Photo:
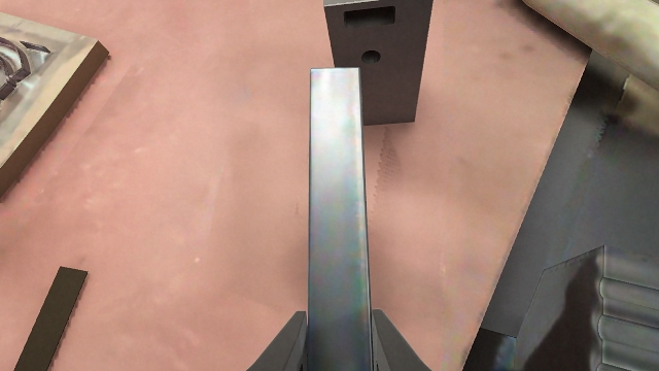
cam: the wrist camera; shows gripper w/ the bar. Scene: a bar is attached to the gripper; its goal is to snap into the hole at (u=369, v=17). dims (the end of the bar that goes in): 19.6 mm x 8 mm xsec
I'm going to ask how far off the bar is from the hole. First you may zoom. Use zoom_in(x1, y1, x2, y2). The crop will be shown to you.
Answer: zoom_in(150, 0, 440, 290)
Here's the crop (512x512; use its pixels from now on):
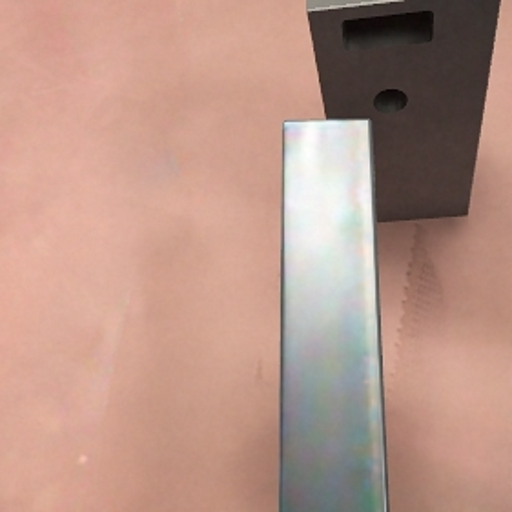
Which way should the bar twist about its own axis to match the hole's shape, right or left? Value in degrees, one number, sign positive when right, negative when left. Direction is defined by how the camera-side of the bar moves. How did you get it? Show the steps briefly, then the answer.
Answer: Across its leading end, its midline runs from [283, 128] to [371, 127]
Matched to the hole, that would run from [283, 132] to [371, 124]
So it's rolled about 7° right
So: -7
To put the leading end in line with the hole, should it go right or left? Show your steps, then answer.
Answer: Leading end at [327, 128], hole at [387, 31]
Gap along the axis ≈ 23.3 mm
Pushed straight in, it lands at [325, 48]
Its miss has a component of 62.4 px left
Scale that way ≈ 4.32 px/mm
Offset = 62.4 / 4.32 = 14.4 mm
So: right
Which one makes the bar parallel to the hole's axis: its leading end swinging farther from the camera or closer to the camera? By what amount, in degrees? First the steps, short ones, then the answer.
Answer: If it were straight, the bar would be seen about 50° from end-on
It's seen about 54° from end-on
Its rear end leans 54 - 50 = 4° farther from the camera, so its leading end points closer to the camera
So: 4° farther
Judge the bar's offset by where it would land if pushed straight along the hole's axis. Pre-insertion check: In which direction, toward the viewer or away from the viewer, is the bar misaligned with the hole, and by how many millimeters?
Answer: Away from the viewer, 3.6 mm
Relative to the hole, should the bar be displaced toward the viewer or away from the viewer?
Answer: Toward the viewer
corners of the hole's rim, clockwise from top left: [340, 20], [433, 9], [432, 42], [344, 51]
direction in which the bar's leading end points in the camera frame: [-0.01, -0.95, 0.32]
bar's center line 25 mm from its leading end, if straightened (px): [328, 225]
